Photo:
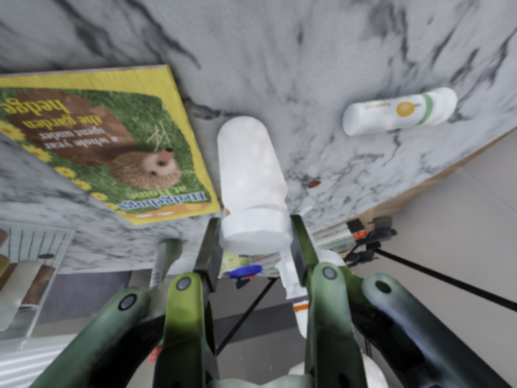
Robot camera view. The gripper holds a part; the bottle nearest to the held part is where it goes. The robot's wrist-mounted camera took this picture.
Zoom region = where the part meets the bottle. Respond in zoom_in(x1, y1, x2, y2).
zoom_in(190, 150, 310, 270)
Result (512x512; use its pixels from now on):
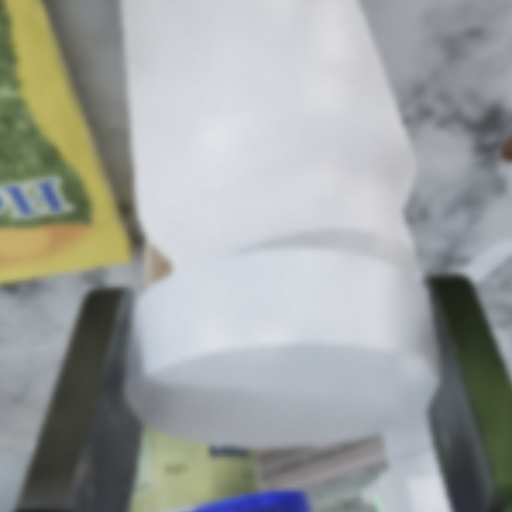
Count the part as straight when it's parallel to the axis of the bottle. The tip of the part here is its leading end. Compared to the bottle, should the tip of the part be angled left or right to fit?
Left.
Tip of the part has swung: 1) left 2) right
2
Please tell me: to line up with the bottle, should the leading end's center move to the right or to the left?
Right
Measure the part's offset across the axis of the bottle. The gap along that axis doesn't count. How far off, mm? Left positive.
3.5 mm
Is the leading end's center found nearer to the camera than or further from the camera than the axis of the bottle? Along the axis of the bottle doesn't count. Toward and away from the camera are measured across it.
Nearer
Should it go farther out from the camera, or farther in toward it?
Farther out from the camera, 4.6 mm.
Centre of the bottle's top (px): x=300, y=296
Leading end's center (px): x=283, y=323
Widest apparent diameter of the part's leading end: 303 px
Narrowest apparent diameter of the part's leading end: 128 px
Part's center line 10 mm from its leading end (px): x=286, y=385
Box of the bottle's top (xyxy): [176, 230, 419, 347]
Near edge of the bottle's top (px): x=289, y=234
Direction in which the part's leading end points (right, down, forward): [-0.05, -0.82, 0.57]
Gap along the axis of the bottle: 6.1 mm
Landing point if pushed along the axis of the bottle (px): x=276, y=288
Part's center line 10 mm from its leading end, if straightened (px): x=295, y=384
